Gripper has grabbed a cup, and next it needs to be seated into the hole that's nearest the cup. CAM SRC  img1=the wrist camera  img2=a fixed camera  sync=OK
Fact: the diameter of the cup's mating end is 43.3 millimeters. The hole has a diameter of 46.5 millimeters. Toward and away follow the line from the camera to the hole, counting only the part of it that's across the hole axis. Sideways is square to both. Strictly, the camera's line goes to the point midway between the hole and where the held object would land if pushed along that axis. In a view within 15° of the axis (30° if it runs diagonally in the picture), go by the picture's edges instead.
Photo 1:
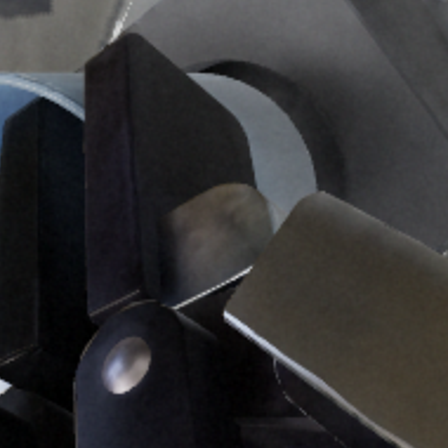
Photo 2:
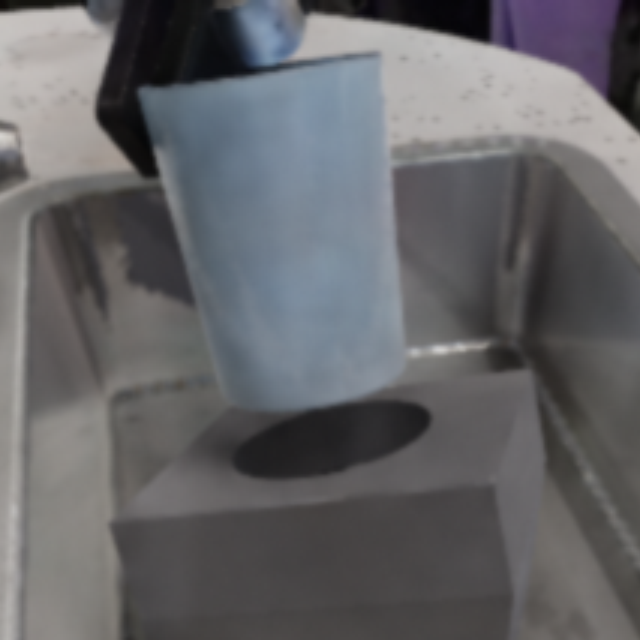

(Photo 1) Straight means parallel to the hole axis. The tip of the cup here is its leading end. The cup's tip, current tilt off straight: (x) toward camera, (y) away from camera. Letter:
x
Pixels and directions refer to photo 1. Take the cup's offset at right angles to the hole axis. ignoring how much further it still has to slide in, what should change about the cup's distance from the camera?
make it farther
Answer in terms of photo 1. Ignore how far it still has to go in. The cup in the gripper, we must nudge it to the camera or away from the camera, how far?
Away from the camera, 0.8 mm.
